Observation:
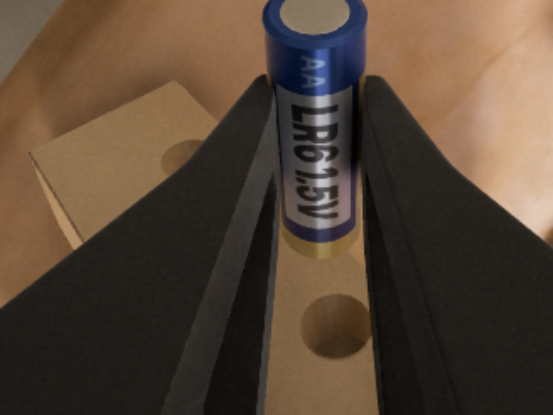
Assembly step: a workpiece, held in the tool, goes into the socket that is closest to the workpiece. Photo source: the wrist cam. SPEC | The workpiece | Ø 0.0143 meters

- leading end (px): (320, 227)
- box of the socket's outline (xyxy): [299, 293, 372, 359]
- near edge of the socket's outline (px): (340, 358)
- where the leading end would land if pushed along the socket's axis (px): (337, 337)
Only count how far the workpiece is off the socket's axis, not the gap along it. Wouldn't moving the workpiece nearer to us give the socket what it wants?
No
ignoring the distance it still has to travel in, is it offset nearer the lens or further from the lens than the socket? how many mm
nearer the lens, 2.9 mm
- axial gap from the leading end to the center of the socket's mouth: 33.5 mm
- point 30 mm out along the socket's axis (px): (321, 227)
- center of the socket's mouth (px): (335, 325)
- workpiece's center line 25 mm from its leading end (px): (318, 134)
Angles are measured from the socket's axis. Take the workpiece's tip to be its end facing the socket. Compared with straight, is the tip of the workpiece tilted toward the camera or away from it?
The tip is tilted 7° away from the camera.
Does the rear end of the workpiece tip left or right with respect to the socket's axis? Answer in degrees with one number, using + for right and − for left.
4
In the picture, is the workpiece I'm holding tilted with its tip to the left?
Yes
